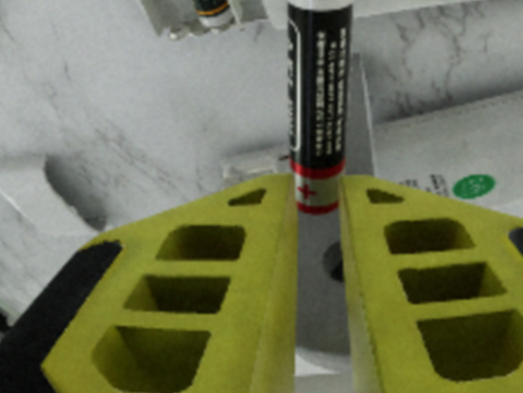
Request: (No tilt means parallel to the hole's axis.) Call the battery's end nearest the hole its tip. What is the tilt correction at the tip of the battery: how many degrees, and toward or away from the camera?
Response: 11° away from the camera

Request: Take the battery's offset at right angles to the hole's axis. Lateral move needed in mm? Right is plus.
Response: 1.1 mm

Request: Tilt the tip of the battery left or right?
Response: Right

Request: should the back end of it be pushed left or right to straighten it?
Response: left
